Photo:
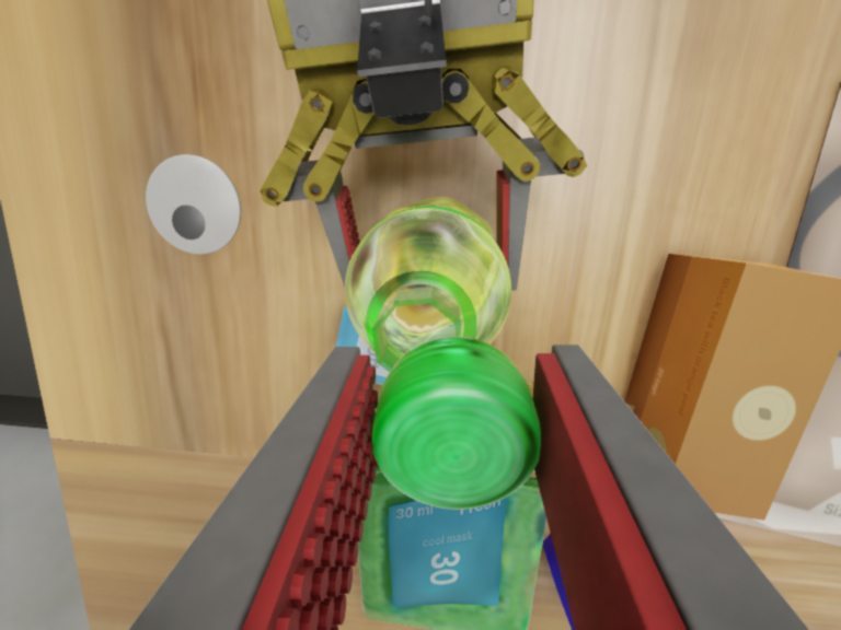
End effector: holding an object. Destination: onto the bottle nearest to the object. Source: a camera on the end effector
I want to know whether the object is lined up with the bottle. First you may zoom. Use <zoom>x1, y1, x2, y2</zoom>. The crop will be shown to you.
<zoom>300, 250, 560, 510</zoom>
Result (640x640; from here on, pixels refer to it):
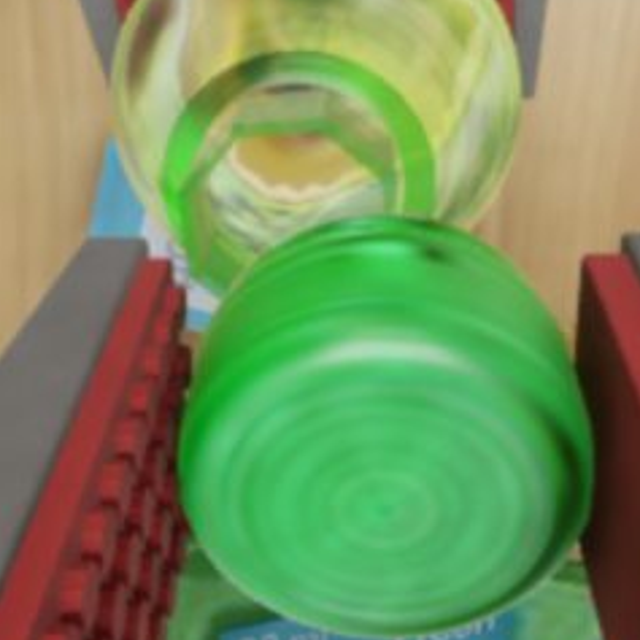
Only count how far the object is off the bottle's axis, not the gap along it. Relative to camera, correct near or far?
Near
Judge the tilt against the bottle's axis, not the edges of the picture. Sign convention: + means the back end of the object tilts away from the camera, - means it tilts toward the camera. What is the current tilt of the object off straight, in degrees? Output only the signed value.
+10
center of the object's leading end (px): (380, 357)
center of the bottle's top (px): (289, 226)
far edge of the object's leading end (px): (366, 484)
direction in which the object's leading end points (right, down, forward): [0.06, -0.45, 0.89]
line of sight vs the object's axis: 37°
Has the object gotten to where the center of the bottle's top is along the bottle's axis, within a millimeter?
no
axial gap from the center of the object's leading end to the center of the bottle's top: 24 mm
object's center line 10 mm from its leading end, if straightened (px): (382, 418)
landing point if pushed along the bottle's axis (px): (377, 252)
